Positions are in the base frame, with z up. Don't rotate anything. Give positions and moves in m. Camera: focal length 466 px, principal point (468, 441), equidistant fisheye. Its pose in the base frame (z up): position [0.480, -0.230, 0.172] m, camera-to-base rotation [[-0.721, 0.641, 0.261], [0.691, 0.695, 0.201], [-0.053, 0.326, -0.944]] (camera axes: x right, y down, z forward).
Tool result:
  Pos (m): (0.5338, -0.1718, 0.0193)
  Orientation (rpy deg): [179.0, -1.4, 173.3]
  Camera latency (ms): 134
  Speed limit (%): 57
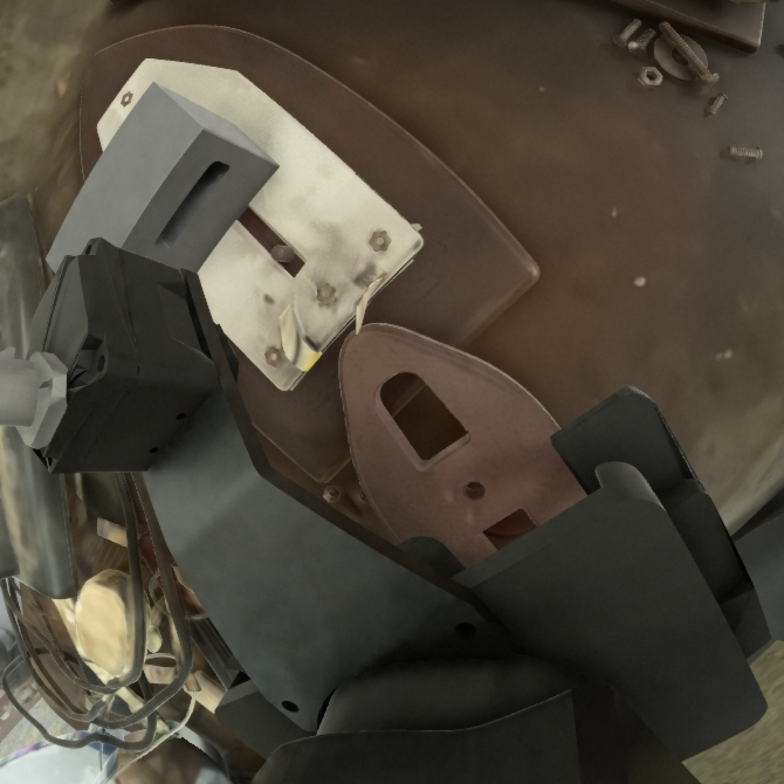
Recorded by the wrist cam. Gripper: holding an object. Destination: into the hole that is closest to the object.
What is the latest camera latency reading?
134 ms

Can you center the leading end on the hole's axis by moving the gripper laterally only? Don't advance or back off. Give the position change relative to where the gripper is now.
(0.0034, 0.0000, 0.0207)

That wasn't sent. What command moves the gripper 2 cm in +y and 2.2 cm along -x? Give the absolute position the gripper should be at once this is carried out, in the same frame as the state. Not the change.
(0.5118, -0.1518, 0.0193)
